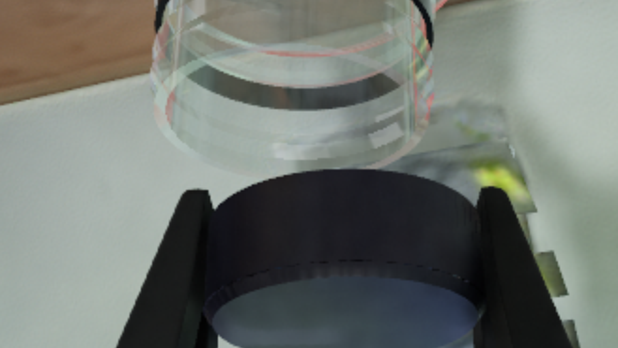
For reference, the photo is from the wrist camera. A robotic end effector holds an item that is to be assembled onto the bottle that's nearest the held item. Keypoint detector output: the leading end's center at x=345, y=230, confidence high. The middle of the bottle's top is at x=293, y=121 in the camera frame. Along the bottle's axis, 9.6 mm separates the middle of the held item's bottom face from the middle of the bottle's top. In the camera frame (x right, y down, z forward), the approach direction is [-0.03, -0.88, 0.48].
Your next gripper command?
Shift the item 7.6 mm left and 14.3 mm towards the camera. Then push it straight on.

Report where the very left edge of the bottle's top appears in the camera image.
x=153, y=117

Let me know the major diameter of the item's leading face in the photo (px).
272 px

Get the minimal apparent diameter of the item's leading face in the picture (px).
110 px

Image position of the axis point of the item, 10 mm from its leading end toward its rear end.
x=346, y=296

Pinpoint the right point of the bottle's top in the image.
x=429, y=125

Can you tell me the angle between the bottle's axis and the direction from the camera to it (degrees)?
60.1°

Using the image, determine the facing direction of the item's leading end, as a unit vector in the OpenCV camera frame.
[-0.05, -0.88, 0.48]

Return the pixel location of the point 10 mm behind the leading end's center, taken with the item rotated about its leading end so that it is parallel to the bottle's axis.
x=345, y=297
